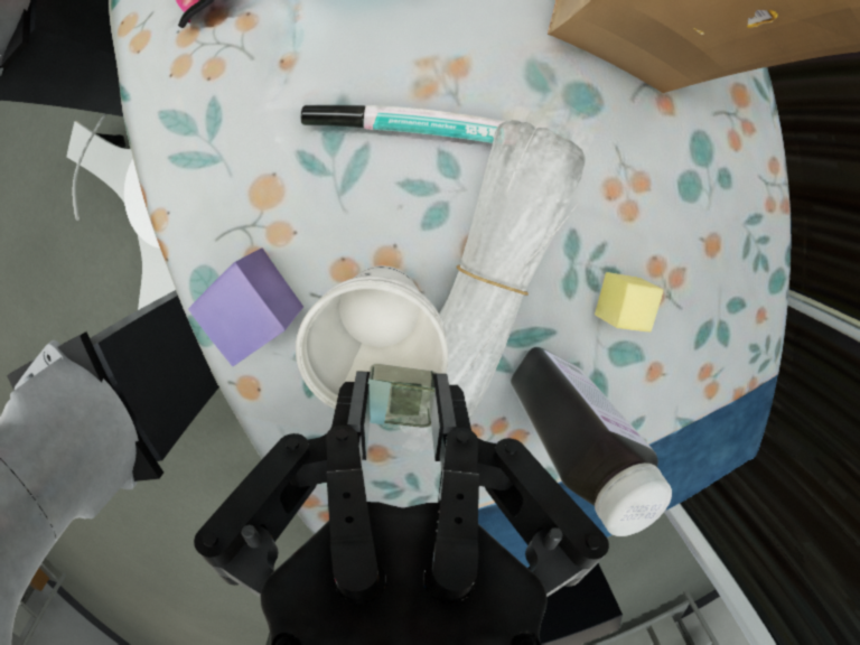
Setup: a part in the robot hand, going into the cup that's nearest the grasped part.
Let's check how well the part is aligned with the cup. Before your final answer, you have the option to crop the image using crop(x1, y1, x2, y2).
crop(220, 190, 540, 510)
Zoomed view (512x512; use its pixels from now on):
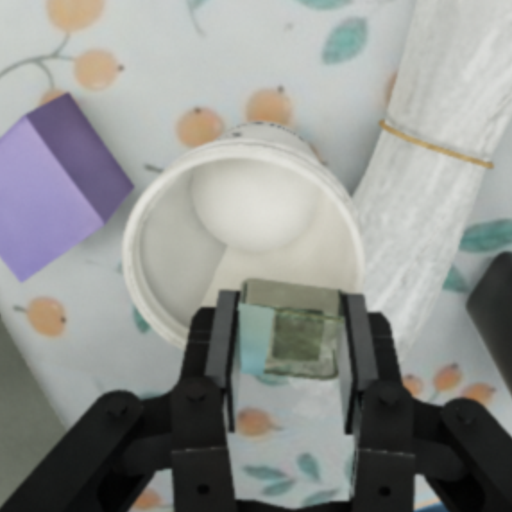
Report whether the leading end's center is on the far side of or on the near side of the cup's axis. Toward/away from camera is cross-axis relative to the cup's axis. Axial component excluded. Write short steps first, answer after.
Leading end at [291, 315], cup at [242, 270]
Gap along the axis ≈ 4.4 mm
Pushed straight in, it lands at [291, 308]
Its miss has a component of 34.8 px to the far side
Scale that way ≈ 2.88 px/mm
Offset = 34.8 / 2.88 = 12.1 mm
=> Far side
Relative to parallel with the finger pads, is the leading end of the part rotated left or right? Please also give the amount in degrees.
Right, 1°
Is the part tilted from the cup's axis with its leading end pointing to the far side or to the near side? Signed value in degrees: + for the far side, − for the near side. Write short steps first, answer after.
If it were straight, the part would be seen about 29° from end-on
It's seen about 39° from end-on
Its rear end leans 39 - 29 = 10° to the far side, so its leading end points to the near side
=> -10
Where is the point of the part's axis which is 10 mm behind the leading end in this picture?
[291, 336]
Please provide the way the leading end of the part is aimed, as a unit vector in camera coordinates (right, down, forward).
[-0.05, -0.49, 0.87]
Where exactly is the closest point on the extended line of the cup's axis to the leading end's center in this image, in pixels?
[241, 276]
